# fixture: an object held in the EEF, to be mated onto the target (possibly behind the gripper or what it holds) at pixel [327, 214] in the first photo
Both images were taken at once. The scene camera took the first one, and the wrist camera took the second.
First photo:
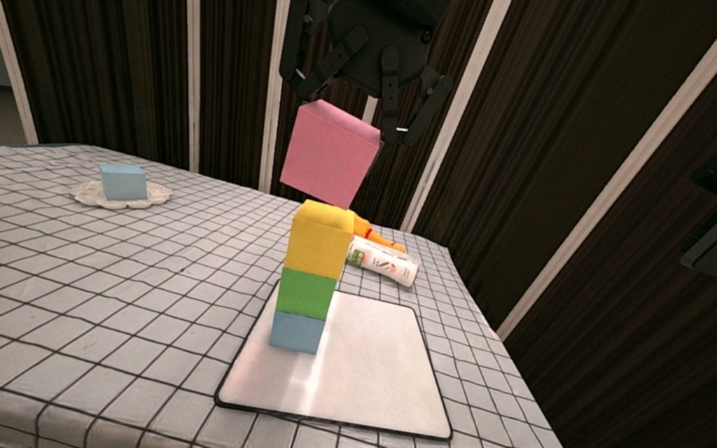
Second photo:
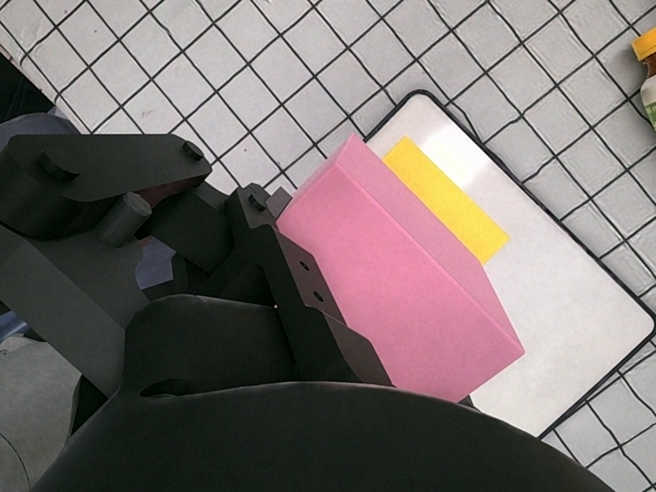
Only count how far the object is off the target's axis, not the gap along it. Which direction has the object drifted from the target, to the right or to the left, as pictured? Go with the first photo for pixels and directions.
It has drifted to the left.
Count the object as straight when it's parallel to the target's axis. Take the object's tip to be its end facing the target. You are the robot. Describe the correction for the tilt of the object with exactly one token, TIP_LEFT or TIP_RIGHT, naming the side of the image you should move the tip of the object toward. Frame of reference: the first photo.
TIP_RIGHT
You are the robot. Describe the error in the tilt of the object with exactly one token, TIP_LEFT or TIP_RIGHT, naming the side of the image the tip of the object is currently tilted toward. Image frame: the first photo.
TIP_LEFT
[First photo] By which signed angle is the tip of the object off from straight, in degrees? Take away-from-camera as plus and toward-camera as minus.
+13.2°
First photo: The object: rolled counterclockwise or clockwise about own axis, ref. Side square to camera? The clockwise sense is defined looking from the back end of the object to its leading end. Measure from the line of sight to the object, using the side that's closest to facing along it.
clockwise
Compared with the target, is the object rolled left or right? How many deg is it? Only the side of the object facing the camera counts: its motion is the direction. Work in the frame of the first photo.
1.1 degrees left
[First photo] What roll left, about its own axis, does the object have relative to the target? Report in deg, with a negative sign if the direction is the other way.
1.1
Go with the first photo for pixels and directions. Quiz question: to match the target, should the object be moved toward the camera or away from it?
Away from it
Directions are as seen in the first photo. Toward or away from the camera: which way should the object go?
Away from the camera
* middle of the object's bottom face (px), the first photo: (322, 182)
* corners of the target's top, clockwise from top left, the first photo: (306, 198), (354, 212), (353, 233), (292, 217)
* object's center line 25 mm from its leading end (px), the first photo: (330, 162)
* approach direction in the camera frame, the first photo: [-0.28, 0.88, 0.38]
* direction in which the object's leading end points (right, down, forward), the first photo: [-0.42, 0.72, 0.55]
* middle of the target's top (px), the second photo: (405, 239)
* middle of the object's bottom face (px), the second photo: (353, 257)
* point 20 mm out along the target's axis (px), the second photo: (408, 241)
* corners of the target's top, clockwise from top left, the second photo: (405, 133), (512, 238), (404, 342), (301, 239)
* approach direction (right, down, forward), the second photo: [0.08, -0.06, 1.00]
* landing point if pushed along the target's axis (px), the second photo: (355, 250)
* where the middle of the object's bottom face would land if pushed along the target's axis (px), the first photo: (314, 217)
